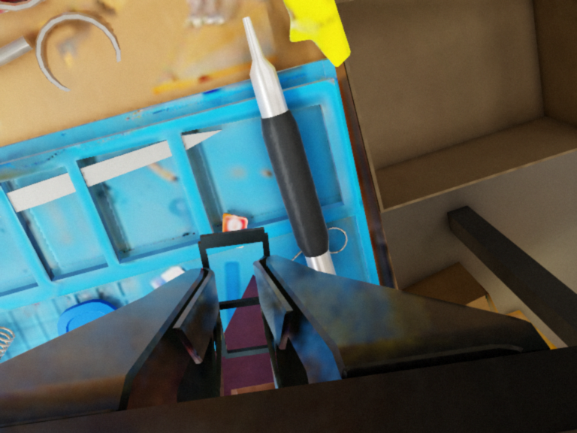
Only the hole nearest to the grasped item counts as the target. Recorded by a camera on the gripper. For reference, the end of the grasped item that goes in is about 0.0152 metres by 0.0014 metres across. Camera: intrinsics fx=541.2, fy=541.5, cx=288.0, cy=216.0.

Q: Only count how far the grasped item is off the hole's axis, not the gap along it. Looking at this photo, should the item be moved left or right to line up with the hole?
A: It should be moved right.

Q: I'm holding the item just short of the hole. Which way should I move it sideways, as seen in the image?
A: Right.

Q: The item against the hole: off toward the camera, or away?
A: toward the camera
